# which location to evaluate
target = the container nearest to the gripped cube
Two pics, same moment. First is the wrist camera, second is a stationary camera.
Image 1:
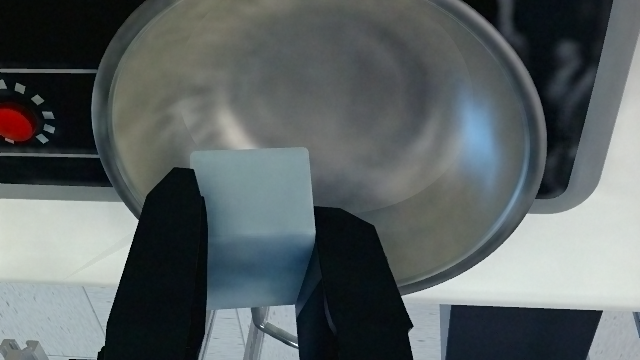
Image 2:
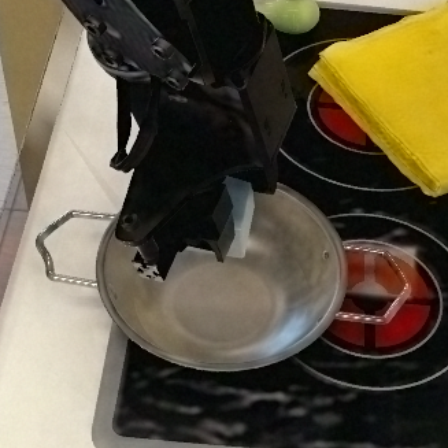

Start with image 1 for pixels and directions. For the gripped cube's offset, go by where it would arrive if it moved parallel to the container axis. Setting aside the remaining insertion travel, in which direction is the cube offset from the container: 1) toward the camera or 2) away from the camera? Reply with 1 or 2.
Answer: 2
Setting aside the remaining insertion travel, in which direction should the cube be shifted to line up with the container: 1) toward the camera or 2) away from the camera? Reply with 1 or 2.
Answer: 1
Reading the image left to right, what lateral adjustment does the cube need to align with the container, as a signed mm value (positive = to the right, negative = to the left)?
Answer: +12 mm
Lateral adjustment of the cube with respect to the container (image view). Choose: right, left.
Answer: Right
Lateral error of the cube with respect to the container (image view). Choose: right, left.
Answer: Left
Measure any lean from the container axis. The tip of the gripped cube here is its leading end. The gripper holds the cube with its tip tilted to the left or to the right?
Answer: The tip is tilted to the left.
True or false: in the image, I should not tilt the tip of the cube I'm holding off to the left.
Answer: True
